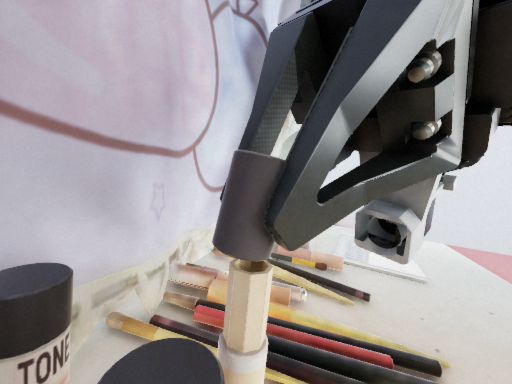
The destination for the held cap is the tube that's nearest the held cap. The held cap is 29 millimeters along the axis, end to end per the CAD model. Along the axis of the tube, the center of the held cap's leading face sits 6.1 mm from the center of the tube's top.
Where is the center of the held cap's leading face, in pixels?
(241, 249)
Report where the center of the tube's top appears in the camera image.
(251, 264)
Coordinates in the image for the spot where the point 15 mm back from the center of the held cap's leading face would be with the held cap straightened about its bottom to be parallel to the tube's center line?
(246, 201)
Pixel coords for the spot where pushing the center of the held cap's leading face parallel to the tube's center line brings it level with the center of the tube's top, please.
(239, 267)
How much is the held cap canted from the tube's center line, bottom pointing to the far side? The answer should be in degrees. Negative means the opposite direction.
-2
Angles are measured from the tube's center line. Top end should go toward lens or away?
toward
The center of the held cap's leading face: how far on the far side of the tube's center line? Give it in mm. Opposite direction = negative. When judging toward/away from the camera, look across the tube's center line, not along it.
-3.4
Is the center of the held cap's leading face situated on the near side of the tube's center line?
yes
